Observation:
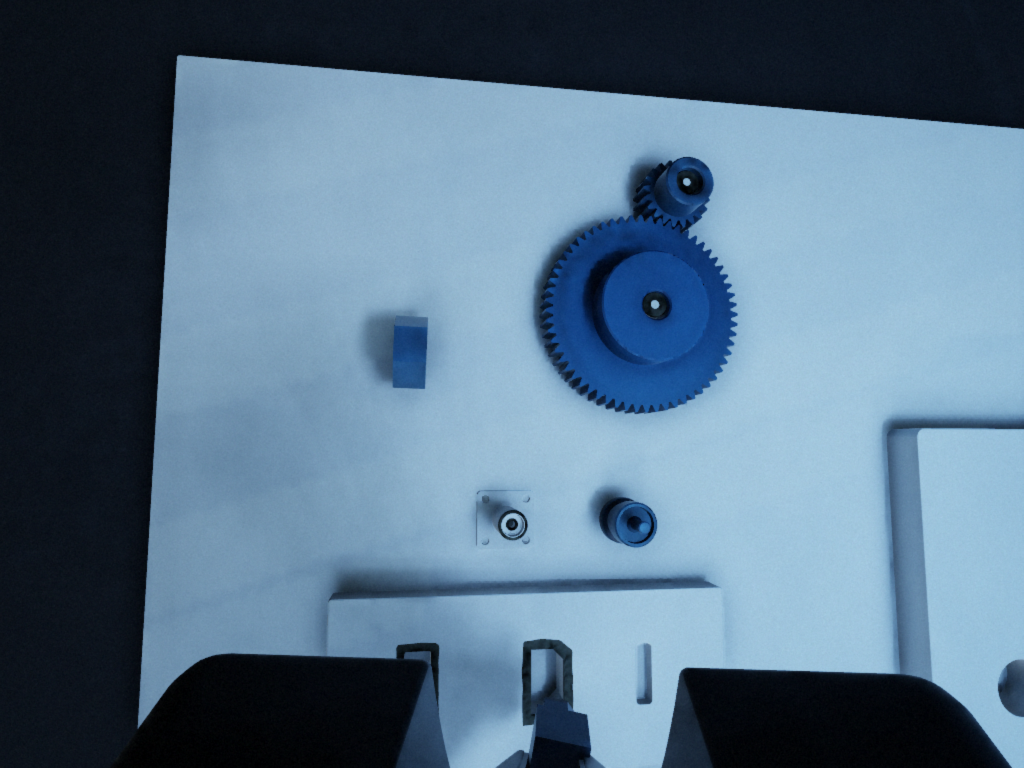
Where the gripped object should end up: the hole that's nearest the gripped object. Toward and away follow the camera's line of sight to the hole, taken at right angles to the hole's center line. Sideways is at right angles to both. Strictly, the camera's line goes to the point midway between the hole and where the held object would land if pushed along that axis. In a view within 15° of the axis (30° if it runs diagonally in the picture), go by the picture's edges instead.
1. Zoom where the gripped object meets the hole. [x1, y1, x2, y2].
[420, 548, 640, 768]
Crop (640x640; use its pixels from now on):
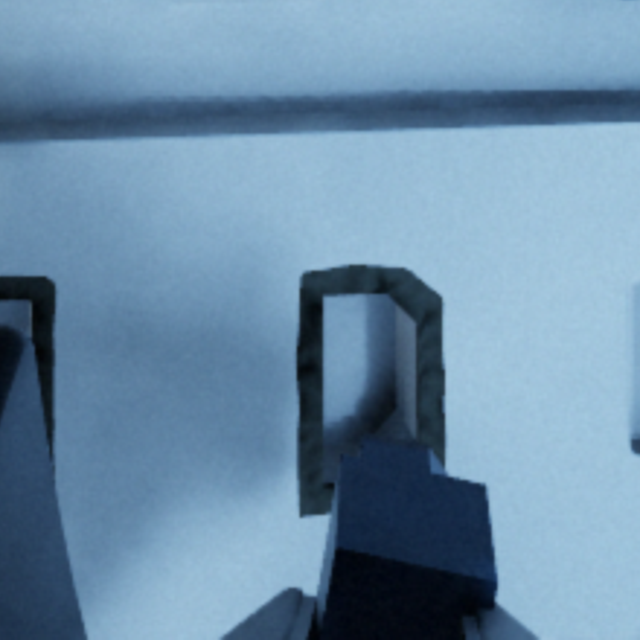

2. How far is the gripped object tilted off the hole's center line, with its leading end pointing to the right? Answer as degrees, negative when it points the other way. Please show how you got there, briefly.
Leading end at (391, 538)
10 mm back along its center line: (391, 596)
If it were straight, that would be at (417, 592)
The difference has a component of 25.3 px to the left
At about 12.64 px/mm, that's 25.3 / 12.64 = 2.0 mm
Its rear end leans asin(2.0 / 10) = 12° that way, so its leading end points to the right
Answer: 12

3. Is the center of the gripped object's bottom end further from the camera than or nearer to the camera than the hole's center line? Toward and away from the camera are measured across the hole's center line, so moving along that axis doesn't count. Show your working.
Leading end at (391, 538), hole at (371, 389)
Gap along the axis ≈ 22.3 mm
Pushed straight in, it lands at (342, 439)
Its miss has a component of 27.0 px further from the camera
Scale that way ≈ 10.24 px/mm
Offset = 27.0 / 10.24 = 2.6 mm
Answer: Further
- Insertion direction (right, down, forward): [-0.15, 0.10, 0.98]
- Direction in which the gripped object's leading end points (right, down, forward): [0.07, 0.07, 1.00]
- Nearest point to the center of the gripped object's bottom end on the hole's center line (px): (424, 481)
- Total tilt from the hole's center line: 12 degrees
